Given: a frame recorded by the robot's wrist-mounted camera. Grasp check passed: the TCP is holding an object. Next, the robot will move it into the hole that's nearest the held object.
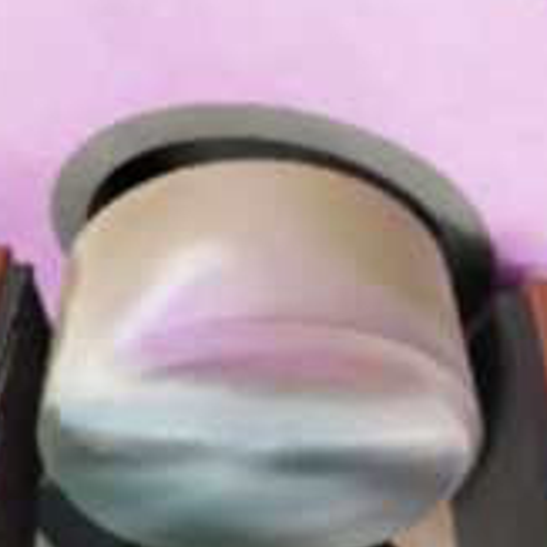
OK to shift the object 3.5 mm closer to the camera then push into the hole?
Not yet. That move goes the wrong way. Tilt the object's back end 9 degrees left and 12 degrees farther from the camera, pivoting on its leading end. Shift the object 3.5 mm farther from the camera. Then slide it straight in.
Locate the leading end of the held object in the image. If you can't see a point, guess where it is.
(256, 318)
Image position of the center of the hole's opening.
(267, 269)
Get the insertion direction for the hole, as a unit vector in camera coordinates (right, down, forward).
[0.14, -0.67, 0.73]
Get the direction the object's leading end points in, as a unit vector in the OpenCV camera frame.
[-0.03, -0.52, 0.85]
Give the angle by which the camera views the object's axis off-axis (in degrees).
49
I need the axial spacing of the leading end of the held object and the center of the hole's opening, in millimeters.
9.5
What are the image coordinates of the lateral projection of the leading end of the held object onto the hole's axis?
(255, 332)
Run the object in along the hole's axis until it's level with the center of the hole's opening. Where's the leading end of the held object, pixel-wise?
(268, 254)
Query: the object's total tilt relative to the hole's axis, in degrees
15
